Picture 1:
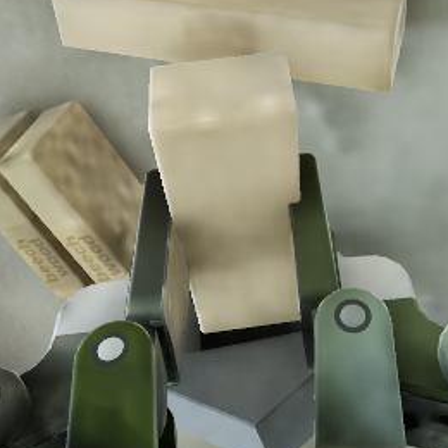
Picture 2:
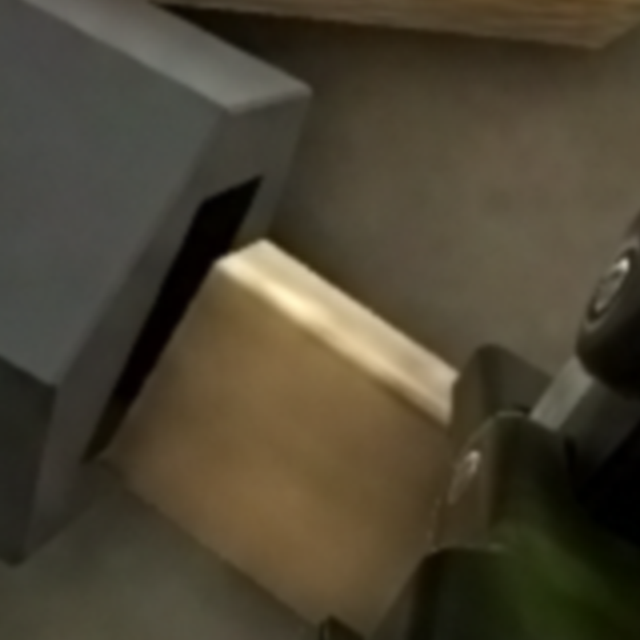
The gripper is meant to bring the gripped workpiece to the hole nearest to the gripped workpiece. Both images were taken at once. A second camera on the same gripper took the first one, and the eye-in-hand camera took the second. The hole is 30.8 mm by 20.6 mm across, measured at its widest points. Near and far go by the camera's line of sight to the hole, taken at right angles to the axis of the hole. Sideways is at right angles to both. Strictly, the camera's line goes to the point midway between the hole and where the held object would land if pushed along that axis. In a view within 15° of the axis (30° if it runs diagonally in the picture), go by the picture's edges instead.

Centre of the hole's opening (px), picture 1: (242, 301)
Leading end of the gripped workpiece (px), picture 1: (250, 297)
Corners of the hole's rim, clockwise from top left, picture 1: (181, 275), (297, 252), (310, 329), (183, 354)
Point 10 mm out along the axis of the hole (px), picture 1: (235, 281)
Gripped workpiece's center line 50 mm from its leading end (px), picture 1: (226, 176)
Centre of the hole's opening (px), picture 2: (174, 316)
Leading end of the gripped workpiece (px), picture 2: (181, 347)
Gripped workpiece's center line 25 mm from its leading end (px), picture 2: (385, 486)
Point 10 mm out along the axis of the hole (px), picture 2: (258, 363)
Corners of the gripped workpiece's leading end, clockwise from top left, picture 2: (215, 256), (263, 236), (150, 428), (94, 466)
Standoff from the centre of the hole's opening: 2 mm
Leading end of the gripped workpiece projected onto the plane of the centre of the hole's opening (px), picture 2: (162, 337)
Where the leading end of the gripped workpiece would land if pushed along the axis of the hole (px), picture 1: (252, 301)
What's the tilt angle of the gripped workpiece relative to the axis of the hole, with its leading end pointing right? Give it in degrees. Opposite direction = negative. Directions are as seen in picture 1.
-3.9
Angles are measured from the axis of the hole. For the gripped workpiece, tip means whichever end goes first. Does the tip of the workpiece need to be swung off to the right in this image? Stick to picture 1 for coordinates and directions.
Yes.
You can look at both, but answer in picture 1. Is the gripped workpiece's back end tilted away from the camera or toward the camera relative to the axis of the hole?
Toward
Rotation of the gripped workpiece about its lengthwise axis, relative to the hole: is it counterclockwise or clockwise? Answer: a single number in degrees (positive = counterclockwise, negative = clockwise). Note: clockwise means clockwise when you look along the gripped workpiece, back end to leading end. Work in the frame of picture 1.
-1.2
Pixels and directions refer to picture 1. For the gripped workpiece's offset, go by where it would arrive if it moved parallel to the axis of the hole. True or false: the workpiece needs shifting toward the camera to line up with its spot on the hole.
False
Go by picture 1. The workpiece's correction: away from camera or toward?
Away from the camera.
